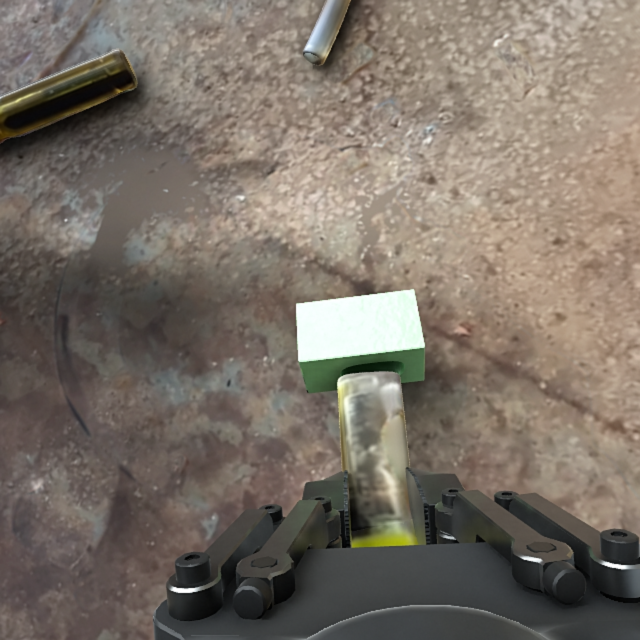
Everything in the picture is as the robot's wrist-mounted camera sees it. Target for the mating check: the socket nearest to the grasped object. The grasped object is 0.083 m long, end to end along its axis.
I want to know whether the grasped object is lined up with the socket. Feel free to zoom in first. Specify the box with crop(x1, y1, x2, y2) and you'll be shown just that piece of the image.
crop(230, 310, 500, 580)
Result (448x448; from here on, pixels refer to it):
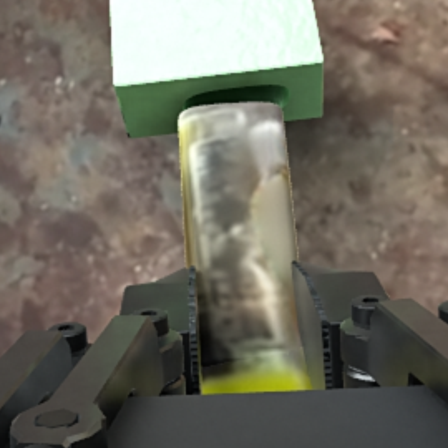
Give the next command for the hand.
Swing the grasped object's rear end 5.8° toward the viewer, pivoting on its leading end. Move the grasped object 2 mm to the right and 1 mm away from the viewer. Then push it straight in.
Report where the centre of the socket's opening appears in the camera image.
[236, 102]
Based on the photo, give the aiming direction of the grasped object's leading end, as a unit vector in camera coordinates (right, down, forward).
[-0.05, -0.85, 0.52]
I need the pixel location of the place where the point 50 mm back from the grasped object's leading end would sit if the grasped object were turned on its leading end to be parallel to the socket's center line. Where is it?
[253, 317]
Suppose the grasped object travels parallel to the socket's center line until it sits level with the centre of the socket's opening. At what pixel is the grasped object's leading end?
[227, 102]
